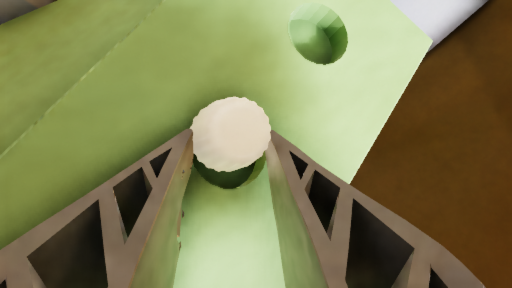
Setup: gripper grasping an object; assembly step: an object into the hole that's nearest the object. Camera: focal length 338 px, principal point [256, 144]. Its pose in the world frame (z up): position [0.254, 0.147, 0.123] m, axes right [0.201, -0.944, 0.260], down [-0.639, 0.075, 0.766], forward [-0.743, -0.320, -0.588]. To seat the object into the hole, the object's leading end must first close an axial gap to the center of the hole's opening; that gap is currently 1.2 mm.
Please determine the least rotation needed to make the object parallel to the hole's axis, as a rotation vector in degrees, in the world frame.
[0, 6, 0]
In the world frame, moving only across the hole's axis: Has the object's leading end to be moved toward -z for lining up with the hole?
No
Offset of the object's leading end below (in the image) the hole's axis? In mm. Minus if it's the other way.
-2.6
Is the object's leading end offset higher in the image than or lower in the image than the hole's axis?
Higher
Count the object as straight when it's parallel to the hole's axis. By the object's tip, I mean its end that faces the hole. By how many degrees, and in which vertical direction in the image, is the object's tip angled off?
6° up
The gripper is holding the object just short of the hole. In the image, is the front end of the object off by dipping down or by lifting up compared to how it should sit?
up
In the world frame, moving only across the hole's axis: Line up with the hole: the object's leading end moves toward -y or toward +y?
-y
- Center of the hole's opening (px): [229, 149]
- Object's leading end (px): [224, 136]
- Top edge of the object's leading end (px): [226, 101]
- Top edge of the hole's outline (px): [230, 111]
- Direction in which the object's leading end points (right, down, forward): [-0.31, 0.07, 0.95]
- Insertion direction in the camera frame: [-0.30, 0.18, 0.94]
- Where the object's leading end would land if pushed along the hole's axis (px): [223, 137]
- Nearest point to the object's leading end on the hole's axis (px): [231, 148]
